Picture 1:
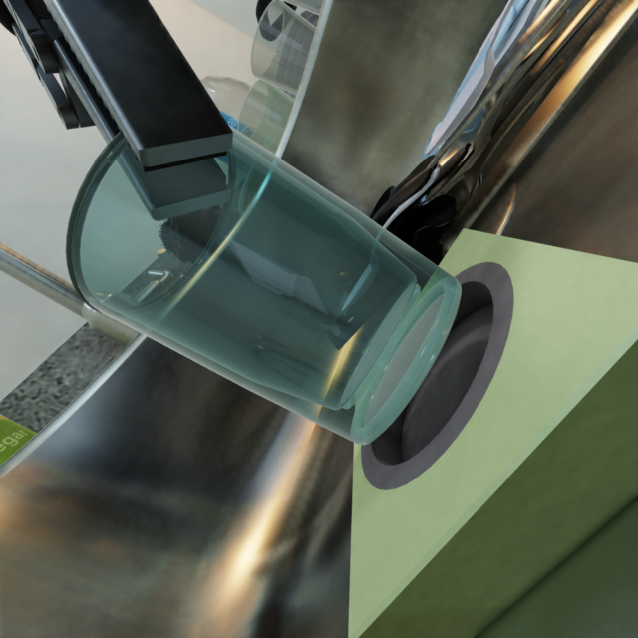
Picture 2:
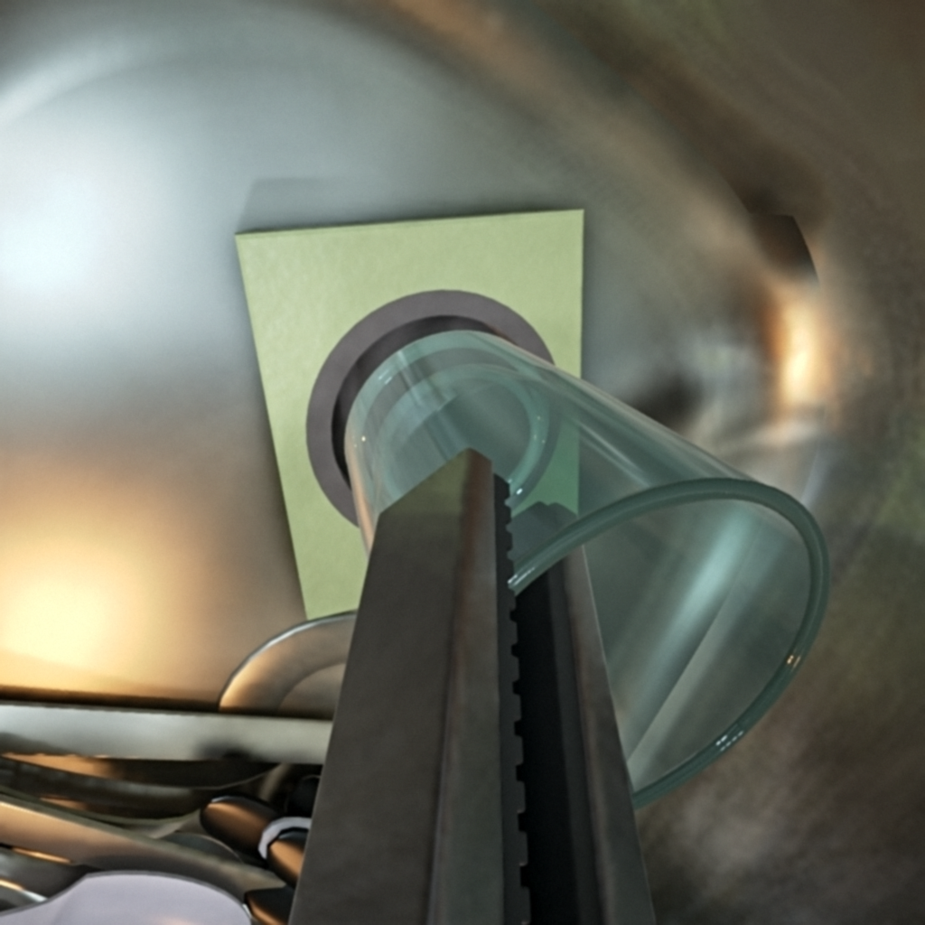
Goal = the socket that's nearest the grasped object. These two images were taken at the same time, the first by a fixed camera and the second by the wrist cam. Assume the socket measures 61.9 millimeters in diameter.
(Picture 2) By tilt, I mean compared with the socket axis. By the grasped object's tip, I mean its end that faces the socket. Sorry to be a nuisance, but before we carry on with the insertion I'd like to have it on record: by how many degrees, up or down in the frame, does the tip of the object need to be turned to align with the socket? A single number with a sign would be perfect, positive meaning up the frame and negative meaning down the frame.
-8°
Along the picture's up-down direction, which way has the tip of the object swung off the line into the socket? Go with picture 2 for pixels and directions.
Upward
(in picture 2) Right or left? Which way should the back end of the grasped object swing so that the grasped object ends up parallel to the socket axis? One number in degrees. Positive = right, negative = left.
-1
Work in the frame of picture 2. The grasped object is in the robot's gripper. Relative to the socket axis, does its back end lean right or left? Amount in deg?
1 degree right
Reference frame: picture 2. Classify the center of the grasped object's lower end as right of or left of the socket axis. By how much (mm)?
0.5 mm right
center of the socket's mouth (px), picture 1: [422, 368]
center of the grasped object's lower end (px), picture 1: [408, 362]
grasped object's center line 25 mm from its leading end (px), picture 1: [339, 322]
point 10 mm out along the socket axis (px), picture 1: [394, 353]
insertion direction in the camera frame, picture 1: [0.88, 0.48, 0.05]
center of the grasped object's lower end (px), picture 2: [449, 431]
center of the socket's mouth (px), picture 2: [442, 427]
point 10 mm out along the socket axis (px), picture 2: [453, 438]
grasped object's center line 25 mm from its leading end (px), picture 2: [482, 476]
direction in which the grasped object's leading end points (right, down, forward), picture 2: [-0.34, -0.47, 0.81]
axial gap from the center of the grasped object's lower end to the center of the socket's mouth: 4.6 mm
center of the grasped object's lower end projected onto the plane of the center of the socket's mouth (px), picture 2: [444, 426]
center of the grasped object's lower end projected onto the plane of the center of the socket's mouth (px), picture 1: [421, 369]
